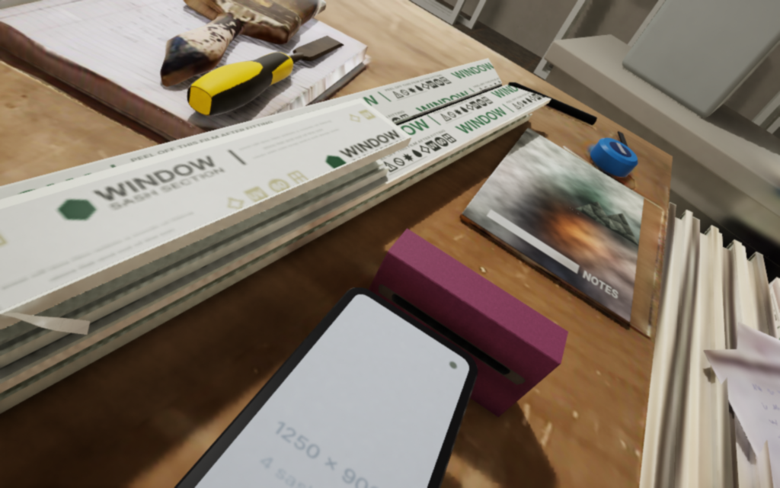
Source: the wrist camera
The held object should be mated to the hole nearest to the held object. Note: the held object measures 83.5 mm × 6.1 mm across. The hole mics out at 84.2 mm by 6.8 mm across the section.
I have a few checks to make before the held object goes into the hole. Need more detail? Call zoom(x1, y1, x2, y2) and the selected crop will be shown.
zoom(140, 28, 600, 488)
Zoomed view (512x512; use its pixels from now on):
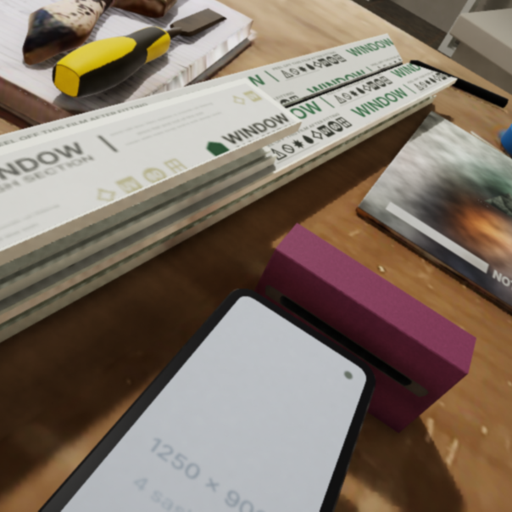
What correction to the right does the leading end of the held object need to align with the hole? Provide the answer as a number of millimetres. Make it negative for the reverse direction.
19.7
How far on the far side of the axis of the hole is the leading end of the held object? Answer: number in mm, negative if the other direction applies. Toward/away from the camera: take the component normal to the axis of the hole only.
-15.8
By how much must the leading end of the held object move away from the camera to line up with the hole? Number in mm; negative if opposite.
15.8
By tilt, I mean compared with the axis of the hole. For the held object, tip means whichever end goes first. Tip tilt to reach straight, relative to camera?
7° toward the camera.
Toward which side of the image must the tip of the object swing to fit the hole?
Right
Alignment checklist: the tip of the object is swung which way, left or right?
left
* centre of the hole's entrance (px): x=343, y=340
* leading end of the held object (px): x=307, y=328
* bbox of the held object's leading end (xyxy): [249, 288, 368, 368]
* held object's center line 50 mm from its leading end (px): x=268, y=395
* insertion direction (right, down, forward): [0.44, -0.51, 0.74]
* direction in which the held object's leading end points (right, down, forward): [0.37, -0.43, 0.82]
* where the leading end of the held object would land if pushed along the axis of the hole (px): x=322, y=304
